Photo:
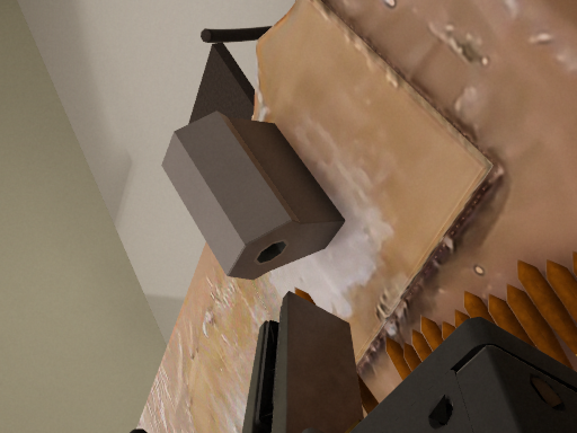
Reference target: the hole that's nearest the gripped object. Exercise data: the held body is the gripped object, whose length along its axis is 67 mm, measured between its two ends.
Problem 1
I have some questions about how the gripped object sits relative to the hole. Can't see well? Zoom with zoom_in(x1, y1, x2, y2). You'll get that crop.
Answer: zoom_in(220, 200, 340, 320)
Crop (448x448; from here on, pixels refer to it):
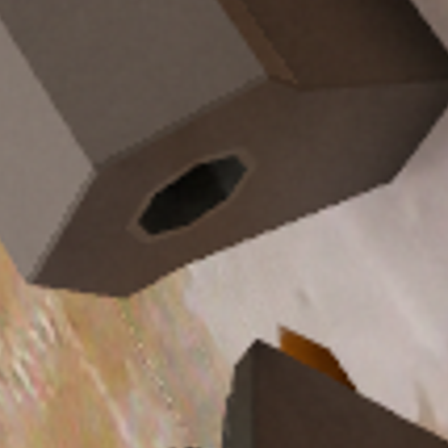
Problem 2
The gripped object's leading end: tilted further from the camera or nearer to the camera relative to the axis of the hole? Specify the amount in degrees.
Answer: 6° nearer
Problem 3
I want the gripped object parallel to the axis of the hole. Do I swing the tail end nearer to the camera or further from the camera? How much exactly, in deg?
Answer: 6° nearer
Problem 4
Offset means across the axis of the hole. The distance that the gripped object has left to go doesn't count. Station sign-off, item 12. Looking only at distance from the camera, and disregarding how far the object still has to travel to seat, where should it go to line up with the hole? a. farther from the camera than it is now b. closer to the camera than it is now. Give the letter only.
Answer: b
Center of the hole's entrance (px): [192, 195]
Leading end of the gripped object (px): [278, 323]
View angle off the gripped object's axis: 78°
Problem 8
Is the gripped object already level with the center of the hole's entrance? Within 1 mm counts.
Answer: No
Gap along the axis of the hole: 15 mm
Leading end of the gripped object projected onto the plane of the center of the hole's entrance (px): [201, 205]
